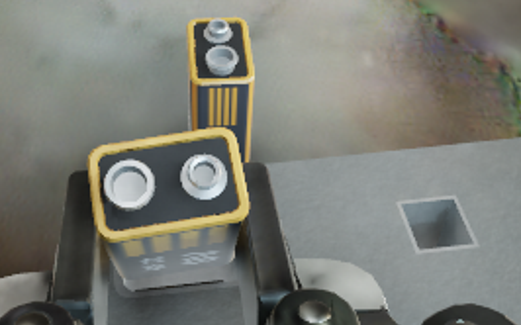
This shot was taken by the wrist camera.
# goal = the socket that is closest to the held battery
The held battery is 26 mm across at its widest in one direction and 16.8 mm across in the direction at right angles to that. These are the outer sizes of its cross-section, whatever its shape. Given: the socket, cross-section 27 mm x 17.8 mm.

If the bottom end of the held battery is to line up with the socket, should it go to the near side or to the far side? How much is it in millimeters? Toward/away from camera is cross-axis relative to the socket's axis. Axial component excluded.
Far side, 0.1 mm

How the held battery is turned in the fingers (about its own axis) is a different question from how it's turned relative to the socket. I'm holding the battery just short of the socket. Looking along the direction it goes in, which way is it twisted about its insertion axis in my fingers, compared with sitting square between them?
Counterclockwise

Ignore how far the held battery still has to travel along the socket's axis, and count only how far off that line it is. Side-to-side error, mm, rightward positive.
-1.8 mm

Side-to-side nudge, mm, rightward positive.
1.8 mm

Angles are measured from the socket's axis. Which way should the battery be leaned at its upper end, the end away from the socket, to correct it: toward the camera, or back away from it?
Back away from it

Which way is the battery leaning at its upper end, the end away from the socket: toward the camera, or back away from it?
Toward the camera

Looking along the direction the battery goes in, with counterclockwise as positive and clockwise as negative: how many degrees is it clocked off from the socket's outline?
2°

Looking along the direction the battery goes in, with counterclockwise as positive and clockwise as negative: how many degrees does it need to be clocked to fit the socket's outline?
-2°

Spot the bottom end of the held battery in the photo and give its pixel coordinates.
(172, 234)

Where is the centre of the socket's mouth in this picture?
(180, 251)

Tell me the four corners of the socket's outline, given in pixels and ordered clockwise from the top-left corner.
(118, 225), (233, 212), (247, 279), (124, 293)

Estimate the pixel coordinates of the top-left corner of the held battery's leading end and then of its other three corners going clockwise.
(108, 206), (223, 187), (237, 263), (118, 282)

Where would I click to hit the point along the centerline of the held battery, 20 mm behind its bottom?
(170, 214)

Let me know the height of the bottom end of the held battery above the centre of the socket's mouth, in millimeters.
7.0 mm

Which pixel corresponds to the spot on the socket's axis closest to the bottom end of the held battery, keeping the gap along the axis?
(180, 233)

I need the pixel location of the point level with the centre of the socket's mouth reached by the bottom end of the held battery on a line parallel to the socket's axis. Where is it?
(173, 252)
